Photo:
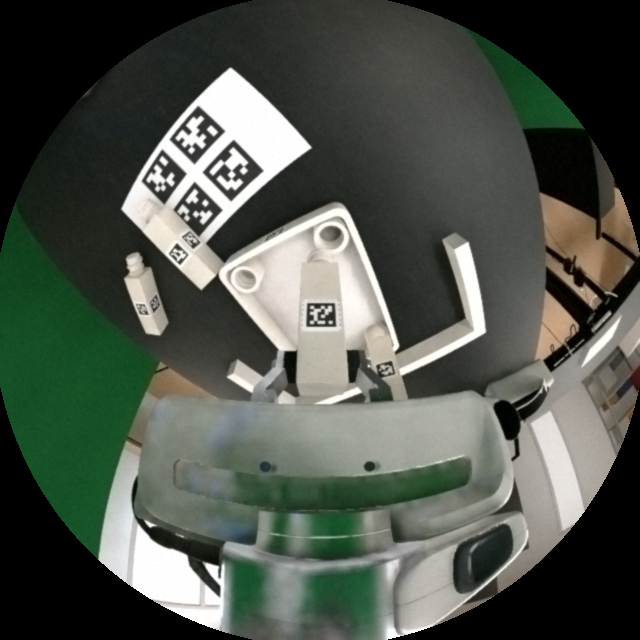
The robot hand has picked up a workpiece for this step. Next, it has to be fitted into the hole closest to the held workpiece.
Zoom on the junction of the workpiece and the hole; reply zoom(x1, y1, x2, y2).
zoom(230, 200, 360, 330)
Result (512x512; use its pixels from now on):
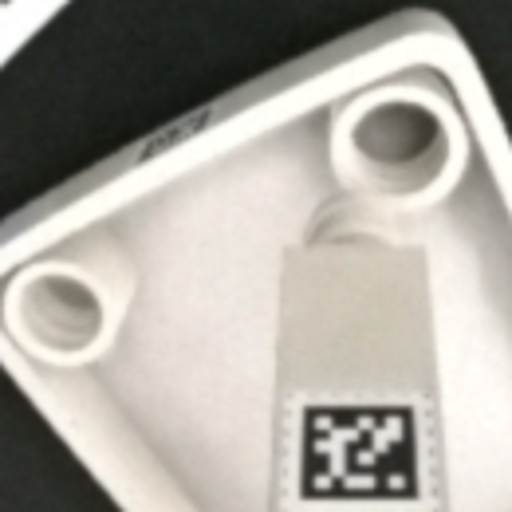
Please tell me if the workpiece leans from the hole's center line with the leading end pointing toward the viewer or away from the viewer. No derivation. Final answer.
Toward
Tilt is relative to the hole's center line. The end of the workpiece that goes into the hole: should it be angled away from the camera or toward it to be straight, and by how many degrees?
Away from the camera, 16°
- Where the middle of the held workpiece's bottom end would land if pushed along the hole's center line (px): [352, 212]
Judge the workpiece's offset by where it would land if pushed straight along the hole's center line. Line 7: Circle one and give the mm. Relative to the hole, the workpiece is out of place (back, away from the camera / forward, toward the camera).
Back, away from the camera, 16 mm
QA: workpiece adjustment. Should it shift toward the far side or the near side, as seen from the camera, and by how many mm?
Near side, 16 mm
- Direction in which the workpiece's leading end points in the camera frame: [-0.01, -0.83, 0.55]
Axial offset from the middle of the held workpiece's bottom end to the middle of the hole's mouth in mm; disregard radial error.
Unclear from this far: roughly 0 to 13 mm. A closer look would settle it.
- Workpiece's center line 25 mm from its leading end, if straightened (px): [354, 267]
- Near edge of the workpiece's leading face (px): [348, 187]
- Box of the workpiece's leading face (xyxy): [311, 187, 394, 251]
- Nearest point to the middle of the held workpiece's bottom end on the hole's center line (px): [399, 155]
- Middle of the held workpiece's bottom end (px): [353, 220]
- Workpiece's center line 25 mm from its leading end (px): [354, 293]
